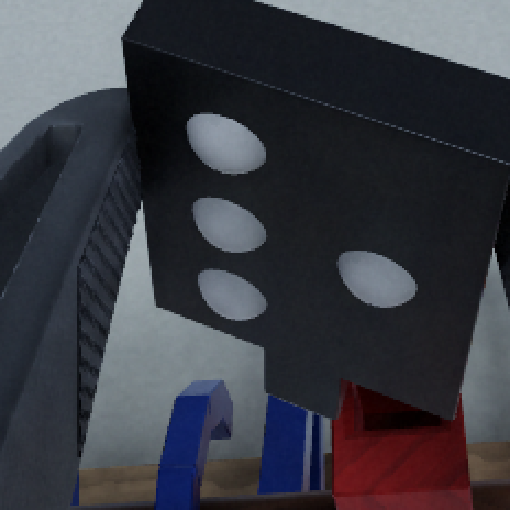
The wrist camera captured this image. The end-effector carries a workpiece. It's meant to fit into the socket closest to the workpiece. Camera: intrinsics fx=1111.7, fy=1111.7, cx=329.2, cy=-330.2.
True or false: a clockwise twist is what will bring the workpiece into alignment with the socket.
False
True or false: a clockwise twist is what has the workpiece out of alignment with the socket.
True
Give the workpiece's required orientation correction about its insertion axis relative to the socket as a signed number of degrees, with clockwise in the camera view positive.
-20°
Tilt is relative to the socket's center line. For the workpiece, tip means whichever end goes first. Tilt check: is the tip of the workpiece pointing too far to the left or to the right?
left
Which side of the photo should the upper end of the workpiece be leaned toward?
The left.
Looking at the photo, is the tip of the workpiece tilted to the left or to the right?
To the left.
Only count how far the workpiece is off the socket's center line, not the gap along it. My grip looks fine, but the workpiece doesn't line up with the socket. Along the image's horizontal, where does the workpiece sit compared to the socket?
To the left of it.
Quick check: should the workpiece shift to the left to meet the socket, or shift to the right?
It should shift to the right.
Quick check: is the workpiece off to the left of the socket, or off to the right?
It's off to the left.
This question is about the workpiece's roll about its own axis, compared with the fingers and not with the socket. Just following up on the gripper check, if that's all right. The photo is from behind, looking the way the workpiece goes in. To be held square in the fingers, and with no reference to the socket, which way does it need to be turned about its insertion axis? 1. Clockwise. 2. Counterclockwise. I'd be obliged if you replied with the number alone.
2
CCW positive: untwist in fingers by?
+19°
